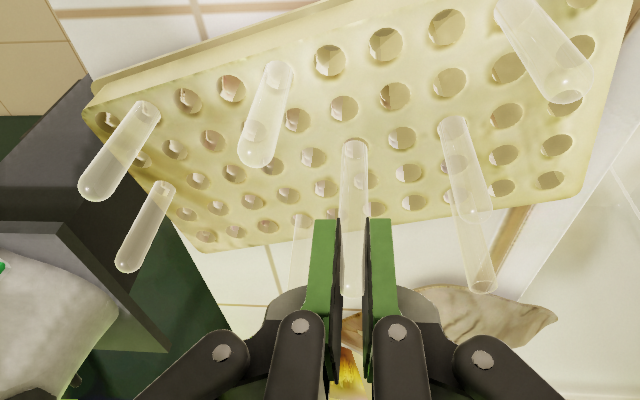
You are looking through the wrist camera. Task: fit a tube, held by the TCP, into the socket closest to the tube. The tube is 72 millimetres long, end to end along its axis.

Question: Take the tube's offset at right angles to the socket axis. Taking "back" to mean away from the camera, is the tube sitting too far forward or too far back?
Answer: too far forward

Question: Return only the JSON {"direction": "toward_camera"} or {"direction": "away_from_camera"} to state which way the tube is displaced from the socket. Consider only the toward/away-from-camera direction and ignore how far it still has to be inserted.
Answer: {"direction": "toward_camera"}
